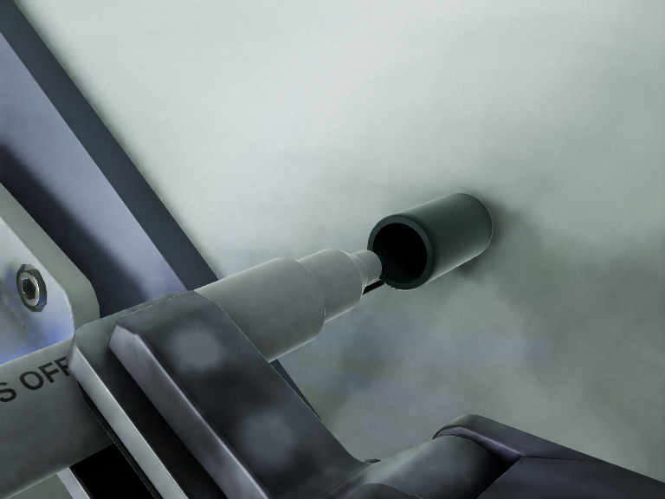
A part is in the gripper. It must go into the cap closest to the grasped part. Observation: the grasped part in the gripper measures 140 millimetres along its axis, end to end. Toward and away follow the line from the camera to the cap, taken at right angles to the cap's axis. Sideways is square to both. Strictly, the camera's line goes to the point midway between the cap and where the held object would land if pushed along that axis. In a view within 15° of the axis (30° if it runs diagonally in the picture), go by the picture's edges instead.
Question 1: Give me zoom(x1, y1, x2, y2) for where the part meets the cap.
zoom(300, 160, 470, 330)
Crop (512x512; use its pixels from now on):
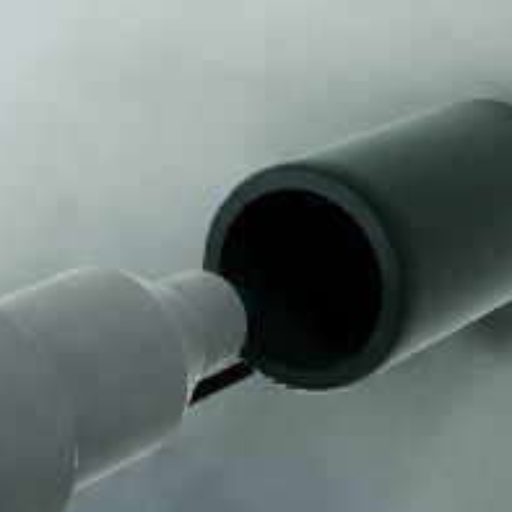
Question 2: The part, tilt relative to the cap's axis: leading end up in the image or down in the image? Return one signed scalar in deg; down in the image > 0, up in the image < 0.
0
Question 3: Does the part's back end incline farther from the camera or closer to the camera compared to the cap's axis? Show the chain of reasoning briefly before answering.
If it were straight, the part would be seen about 35° from end-on
It's seen about 39° from end-on
Its back end leans 39 - 35 = 4° farther from the camera, so its leading end points closer to the camera
Answer: farther
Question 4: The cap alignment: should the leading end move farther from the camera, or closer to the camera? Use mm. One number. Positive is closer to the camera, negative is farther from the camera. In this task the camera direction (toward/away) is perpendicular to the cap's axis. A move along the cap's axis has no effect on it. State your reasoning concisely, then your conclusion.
Leading end at (241, 301), cap at (299, 280)
Gap along the axis ≈ 2.2 mm
Pushed straight in, it lands at (256, 295)
Its miss has a component of 45.4 px farther from the camera
Scale that way ≈ 11.09 px/mm
Offset = 45.4 / 11.09 = 4.1 mm
Answer: +4.1
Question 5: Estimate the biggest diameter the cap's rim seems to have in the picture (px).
188 px
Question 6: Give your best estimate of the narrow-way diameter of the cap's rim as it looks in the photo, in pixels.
156 px
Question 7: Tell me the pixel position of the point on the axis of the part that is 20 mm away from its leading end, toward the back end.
(71, 378)
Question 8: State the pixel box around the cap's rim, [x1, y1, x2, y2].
[220, 189, 382, 370]
